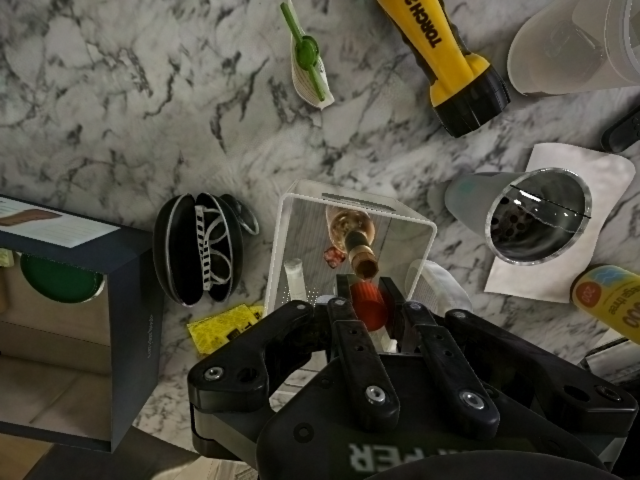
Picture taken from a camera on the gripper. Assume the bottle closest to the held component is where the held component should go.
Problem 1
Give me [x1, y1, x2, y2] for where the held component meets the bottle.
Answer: [290, 220, 400, 330]
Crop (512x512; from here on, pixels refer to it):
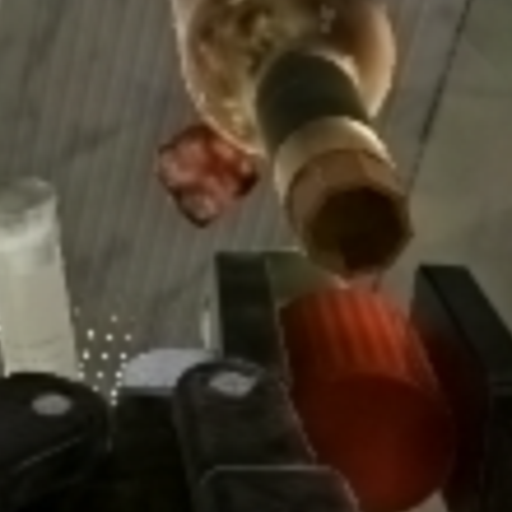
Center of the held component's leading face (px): [337, 359]
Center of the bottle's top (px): [356, 229]
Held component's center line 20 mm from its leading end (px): [363, 455]
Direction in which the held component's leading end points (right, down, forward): [0.00, -0.37, 0.93]
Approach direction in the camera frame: [-0.01, -0.36, 0.93]
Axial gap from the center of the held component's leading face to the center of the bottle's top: 36.1 mm
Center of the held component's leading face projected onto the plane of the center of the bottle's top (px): [300, 234]
